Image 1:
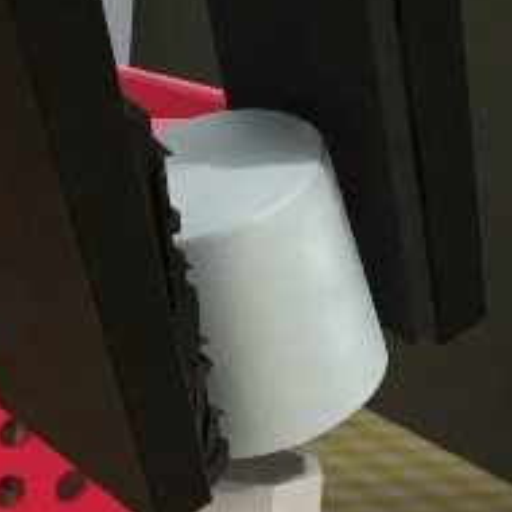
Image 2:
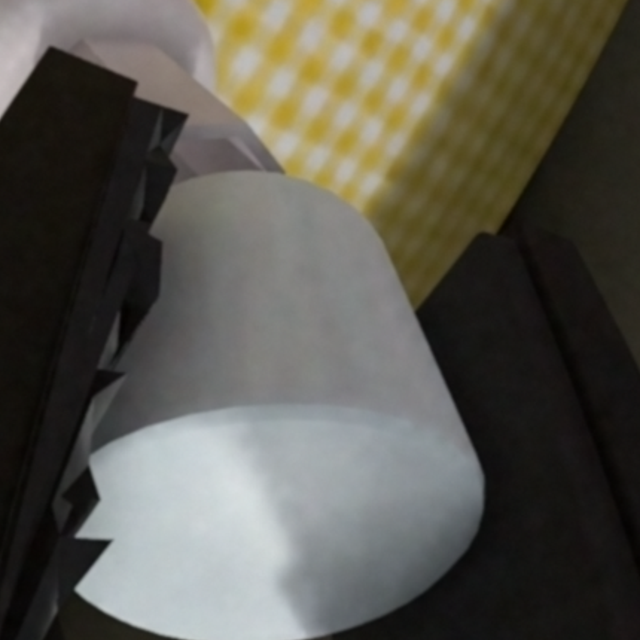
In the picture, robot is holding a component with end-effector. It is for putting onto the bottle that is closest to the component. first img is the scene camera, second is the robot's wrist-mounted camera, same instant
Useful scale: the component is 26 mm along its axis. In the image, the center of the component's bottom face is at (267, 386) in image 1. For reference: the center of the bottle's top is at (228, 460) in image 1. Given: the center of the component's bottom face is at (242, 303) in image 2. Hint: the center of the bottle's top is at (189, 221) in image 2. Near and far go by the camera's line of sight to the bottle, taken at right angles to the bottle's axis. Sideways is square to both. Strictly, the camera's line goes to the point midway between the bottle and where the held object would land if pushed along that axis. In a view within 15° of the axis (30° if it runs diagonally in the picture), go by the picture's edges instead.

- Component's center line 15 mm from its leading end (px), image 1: (227, 265)
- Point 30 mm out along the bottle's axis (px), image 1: (249, 175)
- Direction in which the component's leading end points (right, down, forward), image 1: [0.23, 0.80, 0.55]
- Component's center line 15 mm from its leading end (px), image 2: (254, 427)
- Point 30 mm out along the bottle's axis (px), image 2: (407, 454)
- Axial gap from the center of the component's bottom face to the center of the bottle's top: 8.4 mm
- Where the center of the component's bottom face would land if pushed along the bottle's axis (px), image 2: (197, 250)
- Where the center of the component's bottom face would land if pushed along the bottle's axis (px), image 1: (261, 465)
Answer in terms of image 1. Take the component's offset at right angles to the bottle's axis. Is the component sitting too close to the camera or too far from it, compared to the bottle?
Too close
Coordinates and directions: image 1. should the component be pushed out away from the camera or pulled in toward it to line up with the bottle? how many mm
pushed out away from the camera, 1.1 mm
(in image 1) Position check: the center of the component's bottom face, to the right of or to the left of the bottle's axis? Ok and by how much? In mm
Right, 3.5 mm
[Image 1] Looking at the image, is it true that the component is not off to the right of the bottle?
No
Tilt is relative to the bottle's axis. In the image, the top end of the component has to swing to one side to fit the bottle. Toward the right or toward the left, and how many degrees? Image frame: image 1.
Toward the right, 19°
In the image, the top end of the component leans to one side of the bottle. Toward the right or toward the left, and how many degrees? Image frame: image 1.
Toward the left, 19°
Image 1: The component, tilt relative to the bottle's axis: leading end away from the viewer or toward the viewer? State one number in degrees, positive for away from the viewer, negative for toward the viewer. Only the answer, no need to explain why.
+21
